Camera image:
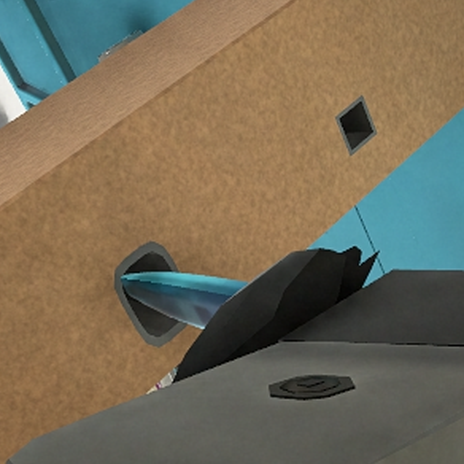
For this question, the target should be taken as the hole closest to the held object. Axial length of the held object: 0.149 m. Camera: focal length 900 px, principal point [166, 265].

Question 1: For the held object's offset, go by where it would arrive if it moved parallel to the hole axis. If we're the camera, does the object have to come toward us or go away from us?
away from us

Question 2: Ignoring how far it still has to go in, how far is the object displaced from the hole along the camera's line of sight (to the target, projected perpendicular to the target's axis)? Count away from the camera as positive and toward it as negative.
-7.7 mm

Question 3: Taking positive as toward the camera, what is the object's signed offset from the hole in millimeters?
+7.7 mm
